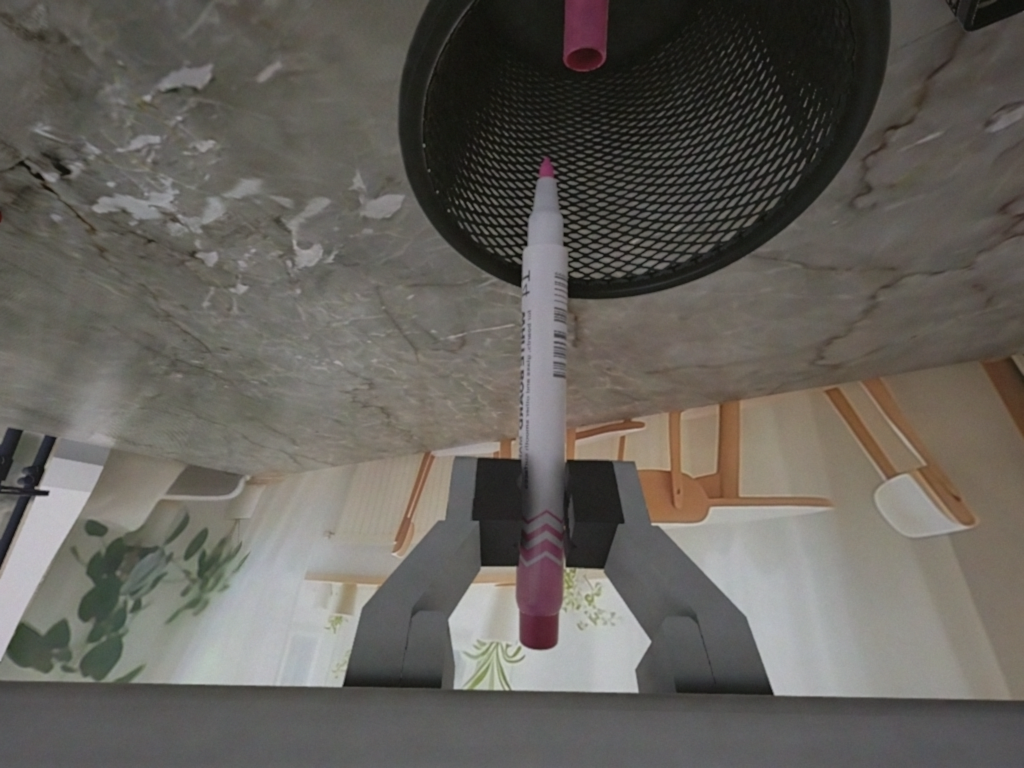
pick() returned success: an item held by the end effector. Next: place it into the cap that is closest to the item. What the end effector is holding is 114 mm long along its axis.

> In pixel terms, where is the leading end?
(546, 158)
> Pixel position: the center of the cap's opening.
(584, 59)
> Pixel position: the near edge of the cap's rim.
(585, 47)
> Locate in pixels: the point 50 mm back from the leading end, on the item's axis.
(543, 357)
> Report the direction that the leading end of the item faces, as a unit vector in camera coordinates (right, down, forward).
[0.02, -0.99, 0.11]
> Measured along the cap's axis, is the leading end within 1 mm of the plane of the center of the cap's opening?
No
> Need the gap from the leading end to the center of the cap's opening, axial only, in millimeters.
28 mm
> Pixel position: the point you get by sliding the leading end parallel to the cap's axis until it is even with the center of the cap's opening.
(551, 40)
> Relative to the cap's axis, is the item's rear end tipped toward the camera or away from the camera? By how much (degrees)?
Toward, 11°
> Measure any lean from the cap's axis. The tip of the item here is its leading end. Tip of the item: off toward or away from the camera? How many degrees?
Away, 11°
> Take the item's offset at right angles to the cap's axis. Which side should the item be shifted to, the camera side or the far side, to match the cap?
The far side, 8 mm.
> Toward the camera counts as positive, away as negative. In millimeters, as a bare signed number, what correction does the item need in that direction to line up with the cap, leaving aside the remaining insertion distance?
-8
